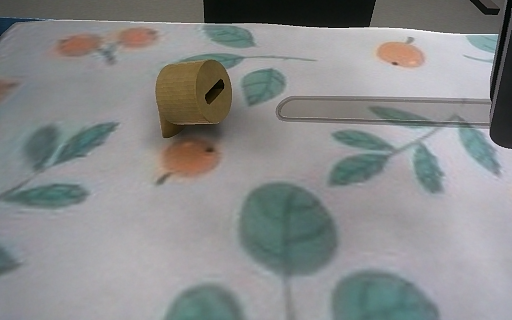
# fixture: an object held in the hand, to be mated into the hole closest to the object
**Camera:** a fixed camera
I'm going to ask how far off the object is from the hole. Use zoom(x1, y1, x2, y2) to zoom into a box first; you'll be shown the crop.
zoom(130, 0, 410, 280)
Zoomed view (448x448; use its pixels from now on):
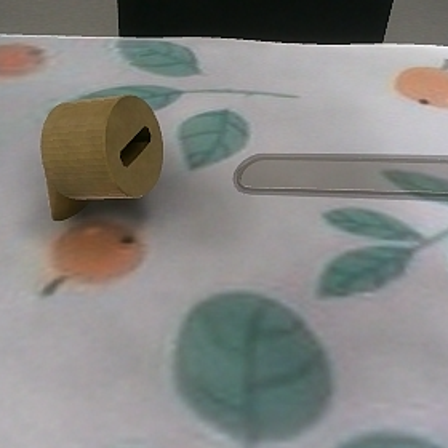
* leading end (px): (235, 172)
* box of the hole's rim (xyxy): [120, 125, 150, 167]
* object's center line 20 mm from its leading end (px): (337, 176)
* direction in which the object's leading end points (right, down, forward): [-0.89, -0.09, 0.44]
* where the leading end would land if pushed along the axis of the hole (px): (124, 177)

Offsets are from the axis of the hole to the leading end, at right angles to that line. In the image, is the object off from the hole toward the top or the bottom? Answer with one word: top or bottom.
bottom

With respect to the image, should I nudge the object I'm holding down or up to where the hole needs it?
up

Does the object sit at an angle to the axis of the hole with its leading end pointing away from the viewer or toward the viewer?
toward

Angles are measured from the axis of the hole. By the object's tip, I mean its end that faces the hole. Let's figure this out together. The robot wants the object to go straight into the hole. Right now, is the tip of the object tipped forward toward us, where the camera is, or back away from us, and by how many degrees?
Forward toward us, 2 degrees.

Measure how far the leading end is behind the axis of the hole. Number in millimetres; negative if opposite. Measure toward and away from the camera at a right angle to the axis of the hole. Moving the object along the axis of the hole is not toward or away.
-5.3

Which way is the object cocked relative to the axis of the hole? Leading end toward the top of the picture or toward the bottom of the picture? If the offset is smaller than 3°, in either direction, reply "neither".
up

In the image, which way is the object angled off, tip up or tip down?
Tip up

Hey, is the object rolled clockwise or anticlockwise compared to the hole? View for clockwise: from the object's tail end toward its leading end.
anticlockwise

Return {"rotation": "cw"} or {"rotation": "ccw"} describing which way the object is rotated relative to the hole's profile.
{"rotation": "ccw"}
